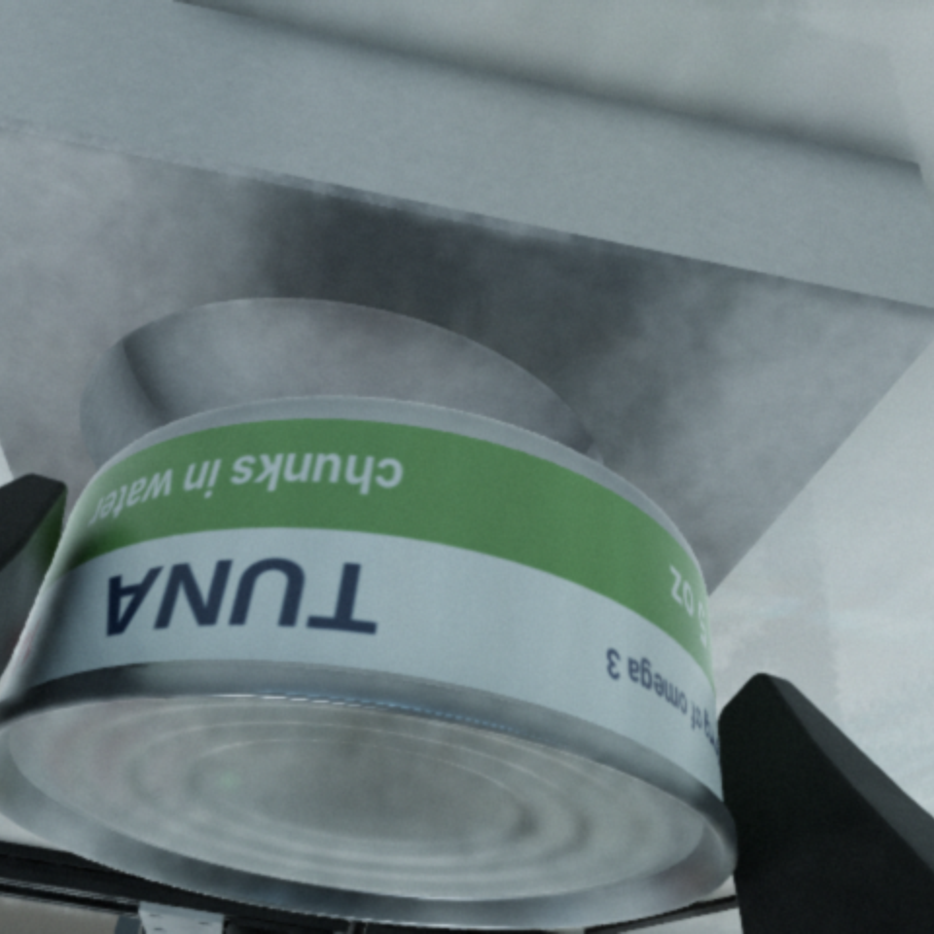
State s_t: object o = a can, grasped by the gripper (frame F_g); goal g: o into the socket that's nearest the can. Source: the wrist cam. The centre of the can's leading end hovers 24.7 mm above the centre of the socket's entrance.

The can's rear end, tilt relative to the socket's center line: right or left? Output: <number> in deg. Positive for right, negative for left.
1

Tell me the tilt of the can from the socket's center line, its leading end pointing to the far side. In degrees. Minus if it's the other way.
1

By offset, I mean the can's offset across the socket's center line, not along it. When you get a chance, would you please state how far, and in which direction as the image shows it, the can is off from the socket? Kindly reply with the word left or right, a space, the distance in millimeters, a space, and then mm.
right 9.6 mm

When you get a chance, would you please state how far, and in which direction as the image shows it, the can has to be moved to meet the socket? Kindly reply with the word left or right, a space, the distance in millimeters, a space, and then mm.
left 9.6 mm

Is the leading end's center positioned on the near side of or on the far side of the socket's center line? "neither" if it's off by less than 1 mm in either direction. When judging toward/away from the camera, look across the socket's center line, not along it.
near side

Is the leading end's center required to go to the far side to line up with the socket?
yes
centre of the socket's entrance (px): (344,484)
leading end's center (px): (391,580)
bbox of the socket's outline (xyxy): [80, 298, 606, 605]
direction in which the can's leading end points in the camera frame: [0.10, -0.80, 0.59]
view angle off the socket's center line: 58 deg
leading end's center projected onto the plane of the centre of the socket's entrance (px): (415,436)
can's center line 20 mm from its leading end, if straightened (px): (367,722)
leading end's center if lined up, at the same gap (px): (315,620)
